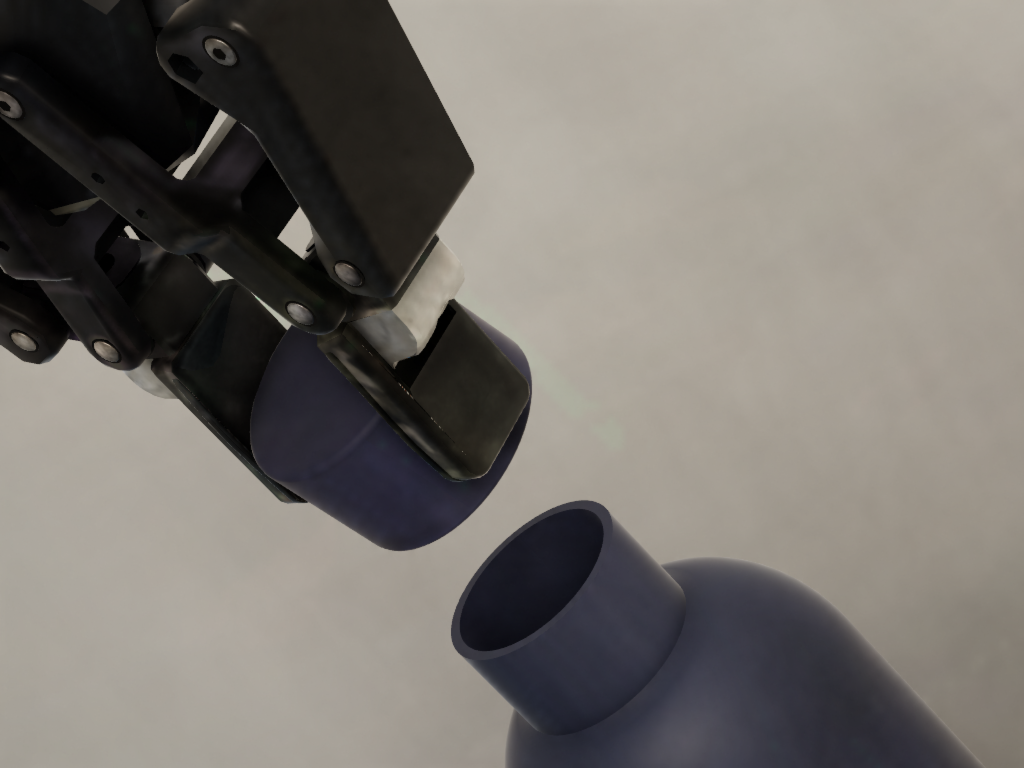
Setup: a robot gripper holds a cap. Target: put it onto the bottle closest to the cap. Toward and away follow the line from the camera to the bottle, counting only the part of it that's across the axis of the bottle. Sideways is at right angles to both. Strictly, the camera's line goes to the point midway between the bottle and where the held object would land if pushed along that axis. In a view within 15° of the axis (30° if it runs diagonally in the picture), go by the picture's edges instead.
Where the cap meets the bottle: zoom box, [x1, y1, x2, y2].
[220, 188, 800, 768]
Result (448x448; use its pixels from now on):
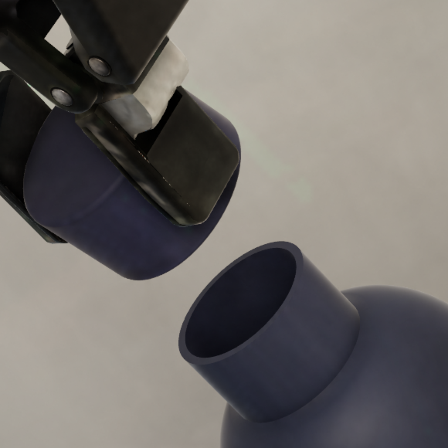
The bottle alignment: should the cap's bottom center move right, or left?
Left
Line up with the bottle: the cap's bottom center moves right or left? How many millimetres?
5.9 mm left
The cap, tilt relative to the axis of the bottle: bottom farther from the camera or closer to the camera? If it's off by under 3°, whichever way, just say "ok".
Farther
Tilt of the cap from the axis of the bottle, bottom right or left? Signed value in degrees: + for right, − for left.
+10
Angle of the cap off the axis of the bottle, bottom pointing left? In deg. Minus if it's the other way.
-10
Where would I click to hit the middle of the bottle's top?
(240, 302)
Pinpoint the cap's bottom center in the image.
(175, 197)
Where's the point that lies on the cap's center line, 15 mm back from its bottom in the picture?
(127, 165)
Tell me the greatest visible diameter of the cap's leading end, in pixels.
189
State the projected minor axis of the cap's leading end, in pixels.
100
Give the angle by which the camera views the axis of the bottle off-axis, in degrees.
63
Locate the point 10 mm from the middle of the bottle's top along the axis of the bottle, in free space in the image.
(212, 274)
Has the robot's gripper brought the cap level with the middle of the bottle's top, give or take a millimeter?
No
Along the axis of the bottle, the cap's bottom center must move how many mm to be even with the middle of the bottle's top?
30.4 mm
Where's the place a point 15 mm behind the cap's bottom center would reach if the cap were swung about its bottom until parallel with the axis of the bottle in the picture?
(132, 153)
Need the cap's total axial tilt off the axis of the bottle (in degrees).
13
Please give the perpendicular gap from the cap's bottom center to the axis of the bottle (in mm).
5.9
